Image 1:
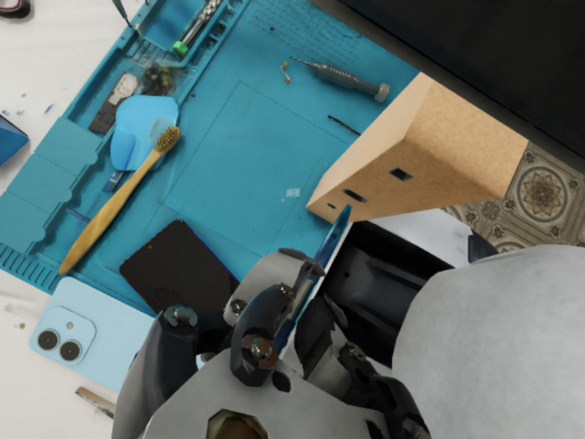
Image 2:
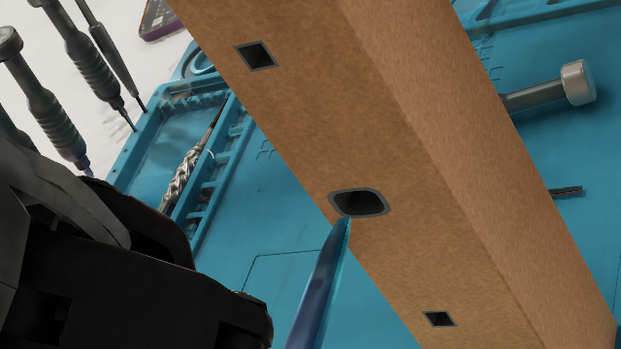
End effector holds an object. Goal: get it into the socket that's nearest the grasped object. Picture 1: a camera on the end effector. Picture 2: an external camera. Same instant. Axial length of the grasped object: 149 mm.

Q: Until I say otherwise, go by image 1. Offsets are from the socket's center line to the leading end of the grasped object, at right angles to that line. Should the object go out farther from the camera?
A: Yes
